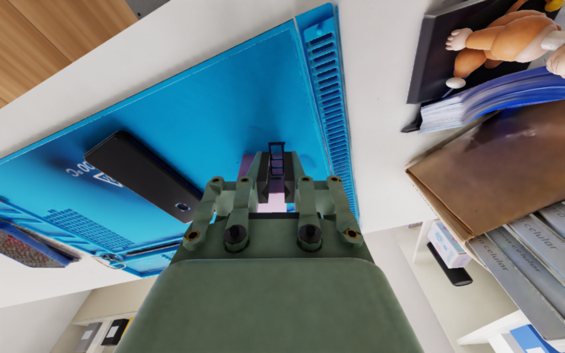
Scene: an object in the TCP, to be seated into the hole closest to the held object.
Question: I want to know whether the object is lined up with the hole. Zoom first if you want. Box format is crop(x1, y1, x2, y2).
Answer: crop(240, 110, 340, 210)
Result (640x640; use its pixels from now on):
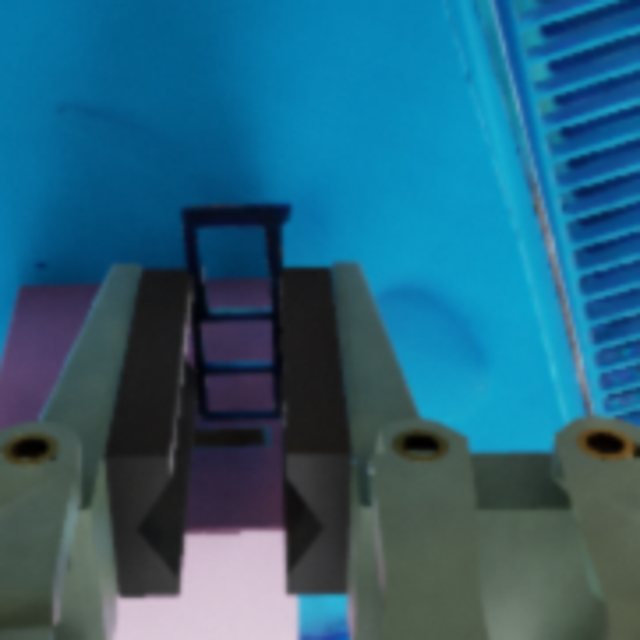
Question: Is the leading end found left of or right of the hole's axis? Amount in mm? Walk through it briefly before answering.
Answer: Leading end at (241, 418), hole at (212, 438)
Gap along the axis ≈ 6.1 mm
Pushed straight in, it lands at (243, 446)
Its miss has a component of 30.3 px right
Scale that way ≈ 6.03 px/mm
Offset = 30.3 / 6.03 = 5.0 mm
Answer: Right, 5.0 mm
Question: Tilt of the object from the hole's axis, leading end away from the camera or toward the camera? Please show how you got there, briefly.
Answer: If it were straight, the object would be seen about 49° from end-on
It's seen about 54° from end-on
Its rear end leans 54 - 49 = 5° away from the camera, so its leading end points toward the camera
Answer: Toward
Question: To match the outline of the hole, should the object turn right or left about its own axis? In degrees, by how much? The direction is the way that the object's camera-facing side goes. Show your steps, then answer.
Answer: Across its leading end, its midline runs from (199, 419) to (284, 417)
Matched to the hole, that would run from (199, 420) to (284, 416)
So it's rolled about 2° left
Answer: Right, 2 degrees
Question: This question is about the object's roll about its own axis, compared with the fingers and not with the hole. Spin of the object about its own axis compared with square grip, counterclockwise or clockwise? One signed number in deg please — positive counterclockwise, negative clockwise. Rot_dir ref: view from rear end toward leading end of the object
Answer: -1
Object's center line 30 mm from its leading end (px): (231, 254)
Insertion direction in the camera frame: [0.03, 0.75, 0.67]
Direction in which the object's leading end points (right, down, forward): [0.04, 0.80, 0.59]
